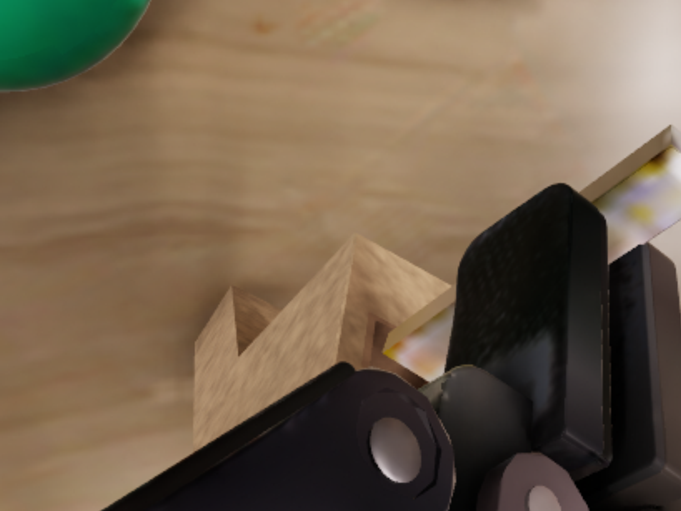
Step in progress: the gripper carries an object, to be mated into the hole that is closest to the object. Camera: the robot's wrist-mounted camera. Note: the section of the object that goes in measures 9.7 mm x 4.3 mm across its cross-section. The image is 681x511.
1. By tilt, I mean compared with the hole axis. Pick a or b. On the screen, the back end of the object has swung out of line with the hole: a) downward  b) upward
a

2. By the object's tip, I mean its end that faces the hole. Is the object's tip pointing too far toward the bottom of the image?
No

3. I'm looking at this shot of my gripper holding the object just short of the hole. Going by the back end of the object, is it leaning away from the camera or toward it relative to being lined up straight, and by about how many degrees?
Toward the camera, 3°

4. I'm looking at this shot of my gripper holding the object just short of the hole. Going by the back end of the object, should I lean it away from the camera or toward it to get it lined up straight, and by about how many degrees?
Away from the camera, 3°

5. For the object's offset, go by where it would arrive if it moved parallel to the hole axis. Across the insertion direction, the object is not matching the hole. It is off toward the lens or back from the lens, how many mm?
Toward the lens, 5 mm.

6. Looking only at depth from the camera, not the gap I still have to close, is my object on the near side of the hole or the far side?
It's on the near side.

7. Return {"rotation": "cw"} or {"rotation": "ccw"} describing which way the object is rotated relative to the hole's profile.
{"rotation": "cw"}

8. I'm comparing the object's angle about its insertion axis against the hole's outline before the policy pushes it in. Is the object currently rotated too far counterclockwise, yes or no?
No.

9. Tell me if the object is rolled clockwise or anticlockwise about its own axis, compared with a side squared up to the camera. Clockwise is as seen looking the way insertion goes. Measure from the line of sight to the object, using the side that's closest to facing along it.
anticlockwise

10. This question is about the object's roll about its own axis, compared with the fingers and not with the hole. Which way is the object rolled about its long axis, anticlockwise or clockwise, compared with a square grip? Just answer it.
clockwise

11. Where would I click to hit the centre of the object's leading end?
(408, 360)

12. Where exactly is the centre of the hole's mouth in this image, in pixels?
(412, 363)

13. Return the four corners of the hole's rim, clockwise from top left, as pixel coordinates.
(375, 319), (451, 359), (449, 407), (369, 368)

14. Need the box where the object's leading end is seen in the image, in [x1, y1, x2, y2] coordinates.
[381, 332, 434, 387]

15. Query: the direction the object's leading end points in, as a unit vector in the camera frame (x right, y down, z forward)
[-0.65, 0.56, 0.51]

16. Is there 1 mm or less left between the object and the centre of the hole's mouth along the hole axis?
no

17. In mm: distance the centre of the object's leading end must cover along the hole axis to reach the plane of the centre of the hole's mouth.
4 mm

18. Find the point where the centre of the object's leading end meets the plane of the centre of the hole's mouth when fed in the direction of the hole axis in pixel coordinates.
(394, 372)

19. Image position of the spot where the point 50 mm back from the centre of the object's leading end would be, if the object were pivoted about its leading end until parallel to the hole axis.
(636, 152)
